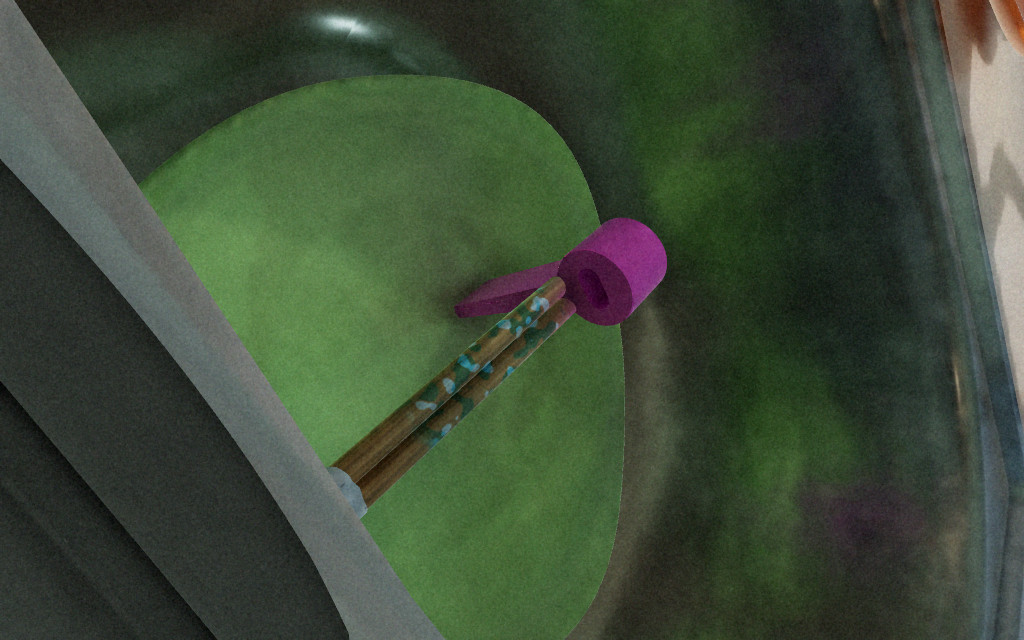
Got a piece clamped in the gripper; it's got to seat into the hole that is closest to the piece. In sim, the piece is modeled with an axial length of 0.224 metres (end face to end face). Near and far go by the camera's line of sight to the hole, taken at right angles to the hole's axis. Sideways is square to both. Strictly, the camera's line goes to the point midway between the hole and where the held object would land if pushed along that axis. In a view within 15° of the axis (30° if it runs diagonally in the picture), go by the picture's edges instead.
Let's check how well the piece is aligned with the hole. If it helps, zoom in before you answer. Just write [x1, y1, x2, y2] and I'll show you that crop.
[460, 230, 660, 430]
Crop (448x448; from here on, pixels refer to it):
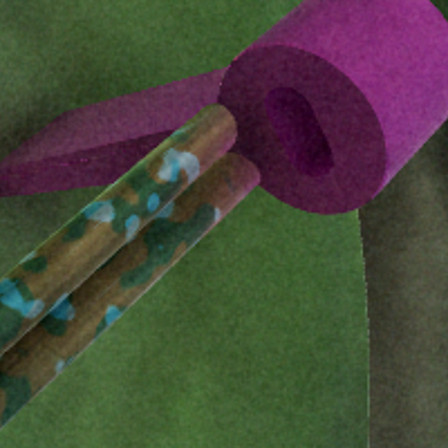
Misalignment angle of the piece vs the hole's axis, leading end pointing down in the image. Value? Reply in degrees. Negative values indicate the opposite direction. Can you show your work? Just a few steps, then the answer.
Leading end at [234, 143]
30 mm back along its center line: [107, 257]
If it were straight, that would be at [107, 258]
The difference has a component of 1.0 px up in the image
At about 7.82 px/mm, that's 1.0 / 7.82 = 0.1 mm
Its back end leans asin(0.1 / 30) = 0° that way
So: 0
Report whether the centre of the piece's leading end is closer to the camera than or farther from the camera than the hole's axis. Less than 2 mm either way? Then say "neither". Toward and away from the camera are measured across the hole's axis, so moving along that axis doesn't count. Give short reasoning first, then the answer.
Leading end at [234, 143], hole at [299, 132]
Gap along the axis ≈ 7.6 mm
Pushed straight in, it lands at [262, 117]
Its miss has a component of 16.6 px farther from the camera
Scale that way ≈ 4.97 px/mm
Offset = 16.6 / 4.97 = 3.3 mm
So: Farther
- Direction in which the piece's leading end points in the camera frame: [0.60, -0.51, 0.62]
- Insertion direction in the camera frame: [0.59, -0.52, 0.61]
